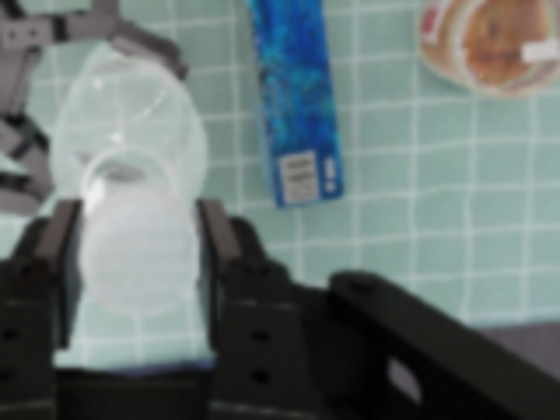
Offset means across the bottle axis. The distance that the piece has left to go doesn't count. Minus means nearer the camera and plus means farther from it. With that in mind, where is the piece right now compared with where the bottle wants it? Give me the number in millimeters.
+2.1 mm
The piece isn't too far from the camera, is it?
Yes, it is.
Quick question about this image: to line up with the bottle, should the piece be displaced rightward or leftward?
It should be displaced leftward.
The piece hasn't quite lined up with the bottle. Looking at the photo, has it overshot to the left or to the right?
It has overshot to the right.
